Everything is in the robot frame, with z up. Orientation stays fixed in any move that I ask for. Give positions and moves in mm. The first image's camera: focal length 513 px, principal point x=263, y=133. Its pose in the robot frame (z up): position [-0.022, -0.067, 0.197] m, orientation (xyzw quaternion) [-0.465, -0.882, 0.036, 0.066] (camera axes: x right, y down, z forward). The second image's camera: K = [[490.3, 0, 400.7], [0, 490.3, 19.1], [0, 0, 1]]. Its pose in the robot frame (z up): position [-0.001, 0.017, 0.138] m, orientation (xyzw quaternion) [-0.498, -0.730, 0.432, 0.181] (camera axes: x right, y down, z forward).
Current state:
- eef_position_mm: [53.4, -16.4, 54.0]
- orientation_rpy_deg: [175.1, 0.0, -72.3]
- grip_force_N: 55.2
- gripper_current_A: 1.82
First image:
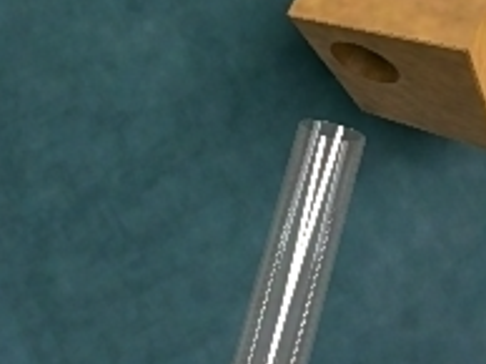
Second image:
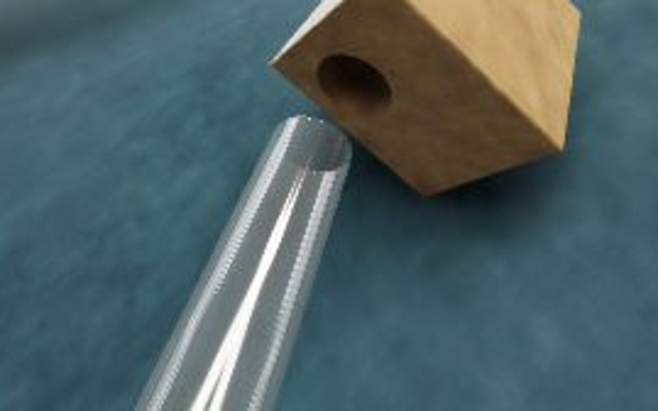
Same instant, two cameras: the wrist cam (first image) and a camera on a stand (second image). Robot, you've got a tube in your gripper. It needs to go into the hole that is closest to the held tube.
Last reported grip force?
55.2 N
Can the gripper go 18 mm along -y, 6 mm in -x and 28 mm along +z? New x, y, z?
[47.4, -34.4, 82.0]
